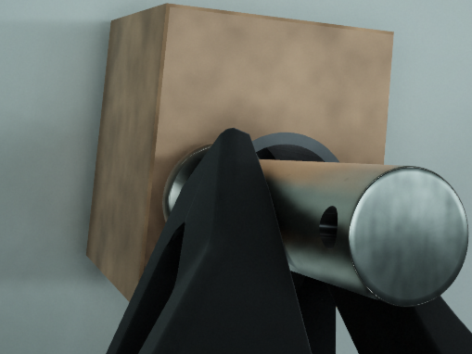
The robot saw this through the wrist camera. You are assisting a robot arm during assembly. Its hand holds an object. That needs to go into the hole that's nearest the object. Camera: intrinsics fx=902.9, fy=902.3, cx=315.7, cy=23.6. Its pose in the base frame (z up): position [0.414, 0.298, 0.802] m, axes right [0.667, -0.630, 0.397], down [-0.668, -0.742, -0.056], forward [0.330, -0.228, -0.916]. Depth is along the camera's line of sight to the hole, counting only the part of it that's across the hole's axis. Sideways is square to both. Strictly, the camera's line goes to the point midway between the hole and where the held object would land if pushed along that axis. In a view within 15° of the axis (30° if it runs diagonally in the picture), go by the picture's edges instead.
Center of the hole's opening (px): x=283, y=208
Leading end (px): x=217, y=200
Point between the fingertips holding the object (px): x=266, y=176
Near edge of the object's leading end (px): x=165, y=180
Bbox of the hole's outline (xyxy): [221, 144, 341, 274]
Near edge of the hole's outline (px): x=226, y=186
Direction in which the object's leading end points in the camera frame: [-0.40, 0.12, 0.91]
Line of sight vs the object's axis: 18 degrees
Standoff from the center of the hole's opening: 1.5 mm
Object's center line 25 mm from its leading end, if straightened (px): x=272, y=222
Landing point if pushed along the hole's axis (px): x=215, y=198
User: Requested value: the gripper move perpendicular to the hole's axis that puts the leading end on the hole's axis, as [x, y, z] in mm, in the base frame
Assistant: [7.1, -9.8, 0.0]
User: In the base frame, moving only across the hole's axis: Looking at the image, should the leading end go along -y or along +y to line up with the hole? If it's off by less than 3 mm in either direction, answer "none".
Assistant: -y
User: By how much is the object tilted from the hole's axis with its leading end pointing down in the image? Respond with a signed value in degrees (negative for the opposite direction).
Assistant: 4
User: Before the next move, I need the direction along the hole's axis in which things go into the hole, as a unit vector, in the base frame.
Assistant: [0.00, 0.00, -1.00]
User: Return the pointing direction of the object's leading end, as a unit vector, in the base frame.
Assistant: [-0.05, -0.05, -1.00]
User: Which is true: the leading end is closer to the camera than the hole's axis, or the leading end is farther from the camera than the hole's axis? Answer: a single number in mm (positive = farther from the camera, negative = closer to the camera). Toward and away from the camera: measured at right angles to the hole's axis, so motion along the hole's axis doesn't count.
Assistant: -11.9
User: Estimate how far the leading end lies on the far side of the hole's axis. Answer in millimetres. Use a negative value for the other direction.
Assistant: -11.9
